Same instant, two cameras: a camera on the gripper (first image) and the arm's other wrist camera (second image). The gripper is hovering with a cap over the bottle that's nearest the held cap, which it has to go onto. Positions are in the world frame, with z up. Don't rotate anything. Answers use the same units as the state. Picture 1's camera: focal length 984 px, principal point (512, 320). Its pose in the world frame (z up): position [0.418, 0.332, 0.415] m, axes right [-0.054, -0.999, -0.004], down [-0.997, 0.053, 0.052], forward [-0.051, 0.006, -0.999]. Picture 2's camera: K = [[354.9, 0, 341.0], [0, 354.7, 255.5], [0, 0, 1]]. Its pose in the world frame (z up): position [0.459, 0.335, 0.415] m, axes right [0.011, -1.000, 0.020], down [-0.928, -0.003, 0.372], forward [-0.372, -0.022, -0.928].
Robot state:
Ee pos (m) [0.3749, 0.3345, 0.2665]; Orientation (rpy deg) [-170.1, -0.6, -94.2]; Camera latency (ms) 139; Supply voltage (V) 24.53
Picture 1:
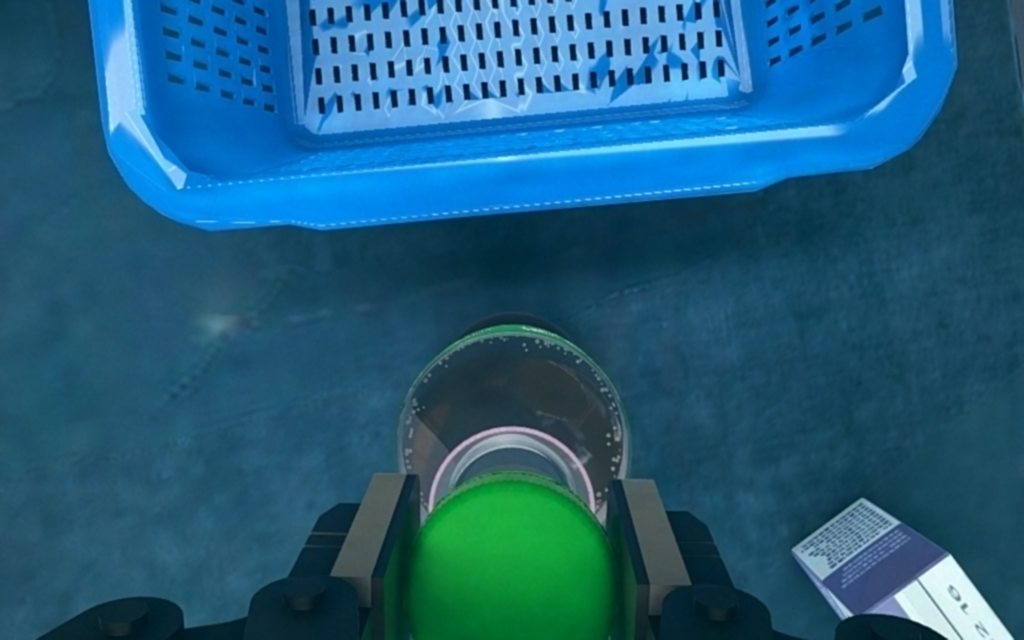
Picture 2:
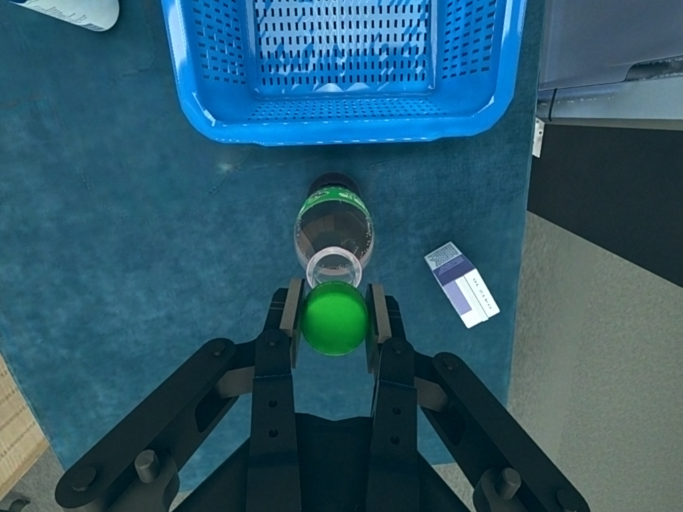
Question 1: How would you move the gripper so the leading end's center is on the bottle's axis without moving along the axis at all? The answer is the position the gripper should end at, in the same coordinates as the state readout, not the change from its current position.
[0.3731, 0.3348, 0.2665]
